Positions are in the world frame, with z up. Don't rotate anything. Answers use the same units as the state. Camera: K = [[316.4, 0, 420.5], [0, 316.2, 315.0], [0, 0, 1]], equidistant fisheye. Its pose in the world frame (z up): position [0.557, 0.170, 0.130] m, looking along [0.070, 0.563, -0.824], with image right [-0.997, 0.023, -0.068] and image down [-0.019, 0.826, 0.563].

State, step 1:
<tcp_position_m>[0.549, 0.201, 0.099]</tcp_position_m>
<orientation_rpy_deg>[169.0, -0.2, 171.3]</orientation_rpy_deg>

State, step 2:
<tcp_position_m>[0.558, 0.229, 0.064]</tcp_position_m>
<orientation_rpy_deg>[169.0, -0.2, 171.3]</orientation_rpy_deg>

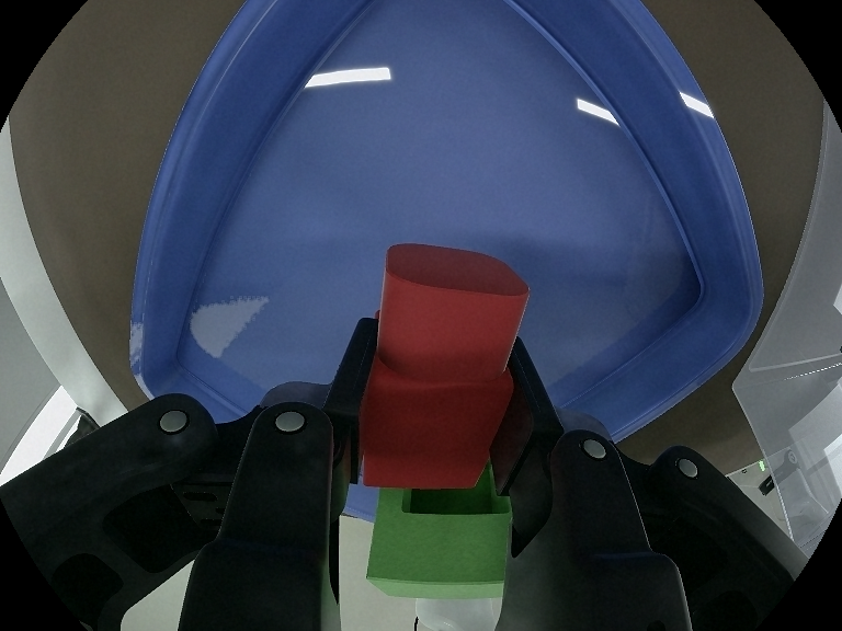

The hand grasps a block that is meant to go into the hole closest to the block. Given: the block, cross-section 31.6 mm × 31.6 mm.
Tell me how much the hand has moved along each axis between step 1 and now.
[0.009, 0.028, -0.035]
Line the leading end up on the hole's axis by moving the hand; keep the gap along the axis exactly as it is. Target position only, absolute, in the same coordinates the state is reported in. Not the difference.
[0.545, 0.229, 0.066]
